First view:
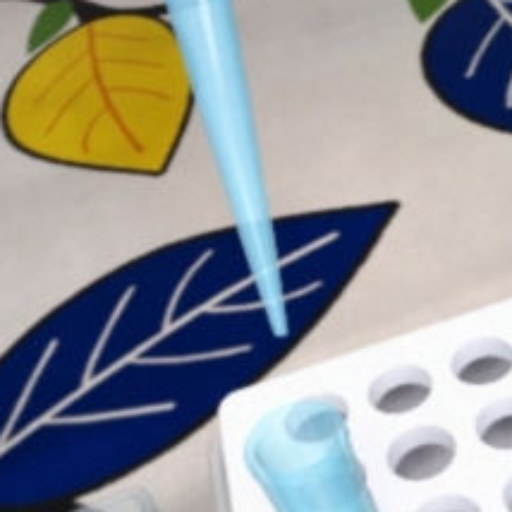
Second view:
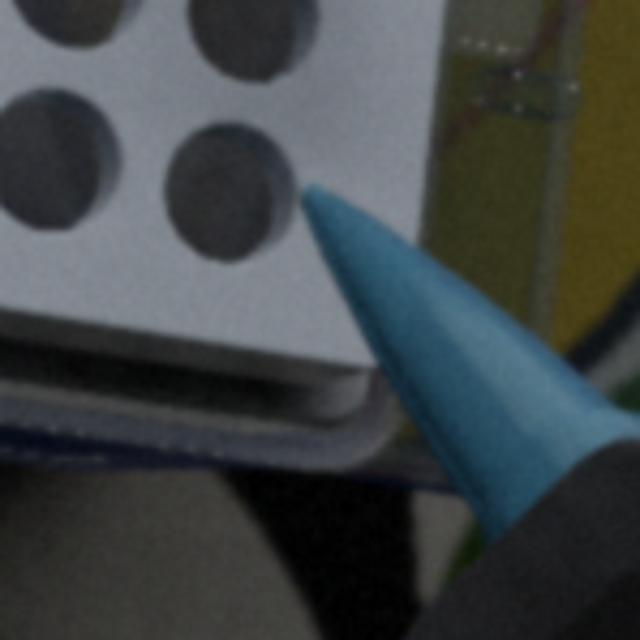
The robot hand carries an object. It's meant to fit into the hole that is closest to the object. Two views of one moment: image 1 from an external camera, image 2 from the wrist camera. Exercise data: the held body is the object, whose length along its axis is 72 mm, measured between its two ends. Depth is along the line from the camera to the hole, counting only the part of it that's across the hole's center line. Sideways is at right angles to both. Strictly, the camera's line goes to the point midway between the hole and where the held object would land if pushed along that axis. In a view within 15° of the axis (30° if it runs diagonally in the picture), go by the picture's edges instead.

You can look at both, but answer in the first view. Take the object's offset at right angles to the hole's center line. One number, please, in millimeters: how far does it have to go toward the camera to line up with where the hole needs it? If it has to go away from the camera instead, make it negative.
+2 mm
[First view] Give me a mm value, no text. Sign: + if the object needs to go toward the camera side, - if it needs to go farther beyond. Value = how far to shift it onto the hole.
2
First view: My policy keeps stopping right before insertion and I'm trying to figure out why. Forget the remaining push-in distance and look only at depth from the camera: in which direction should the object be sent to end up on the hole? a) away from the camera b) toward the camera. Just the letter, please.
b
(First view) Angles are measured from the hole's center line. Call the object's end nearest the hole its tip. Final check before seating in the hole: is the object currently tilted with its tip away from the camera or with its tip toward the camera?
It is tilted with its tip 20° toward the camera.
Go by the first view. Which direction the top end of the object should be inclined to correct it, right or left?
It should be inclined to the left.
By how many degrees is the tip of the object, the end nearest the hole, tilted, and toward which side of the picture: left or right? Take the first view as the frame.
9° to the left
